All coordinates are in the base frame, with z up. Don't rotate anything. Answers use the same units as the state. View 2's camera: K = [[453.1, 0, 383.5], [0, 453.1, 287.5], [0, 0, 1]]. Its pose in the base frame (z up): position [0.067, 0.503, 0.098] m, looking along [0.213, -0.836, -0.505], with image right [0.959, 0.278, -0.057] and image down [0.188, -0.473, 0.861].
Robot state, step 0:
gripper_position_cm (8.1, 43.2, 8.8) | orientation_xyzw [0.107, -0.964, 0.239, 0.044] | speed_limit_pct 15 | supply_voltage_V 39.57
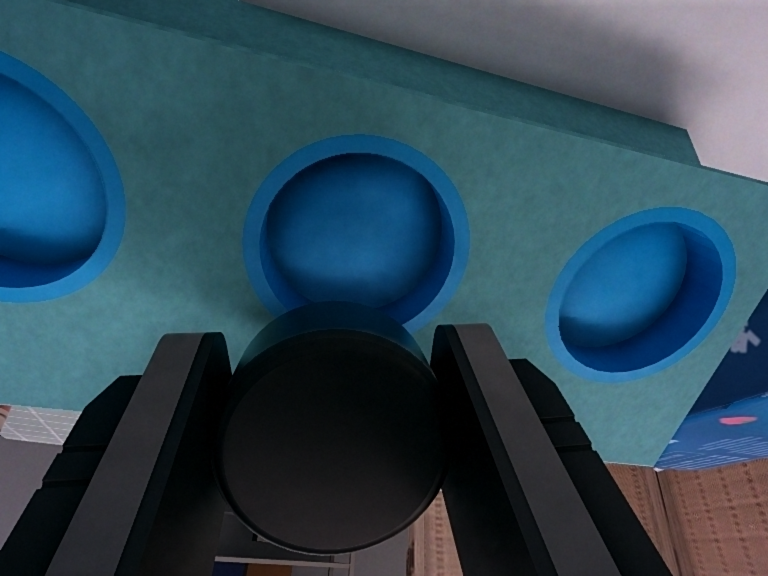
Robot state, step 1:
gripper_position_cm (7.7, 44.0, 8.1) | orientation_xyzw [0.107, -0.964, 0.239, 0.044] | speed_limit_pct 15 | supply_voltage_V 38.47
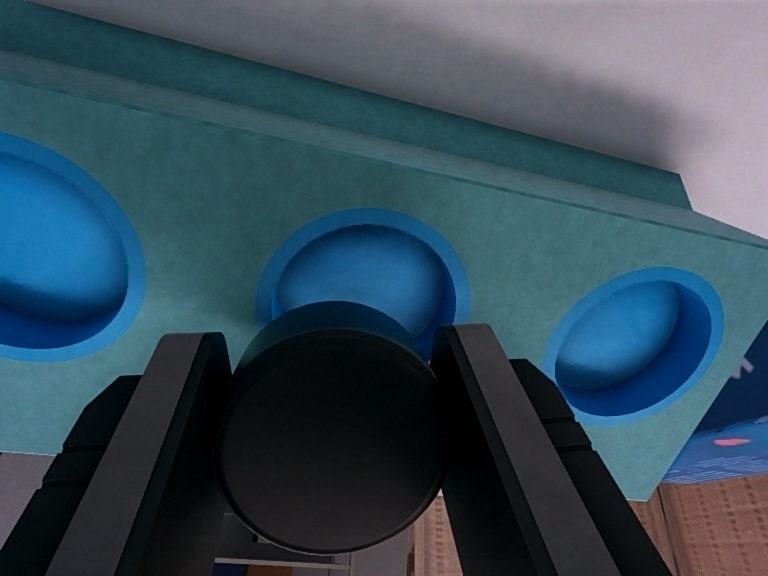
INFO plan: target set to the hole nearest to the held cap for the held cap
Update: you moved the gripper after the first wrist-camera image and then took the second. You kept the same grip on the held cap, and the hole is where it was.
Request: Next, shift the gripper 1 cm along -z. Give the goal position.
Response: (7.7, 44.0, 7.1)

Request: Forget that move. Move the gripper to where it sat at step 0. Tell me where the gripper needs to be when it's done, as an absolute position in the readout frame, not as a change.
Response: (8.1, 43.2, 8.8)

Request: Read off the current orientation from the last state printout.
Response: [0.107, -0.964, 0.239, 0.044]

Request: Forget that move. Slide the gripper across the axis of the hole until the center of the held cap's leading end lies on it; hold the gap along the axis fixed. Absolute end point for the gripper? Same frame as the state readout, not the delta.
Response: (8.1, 44.6, 7.7)
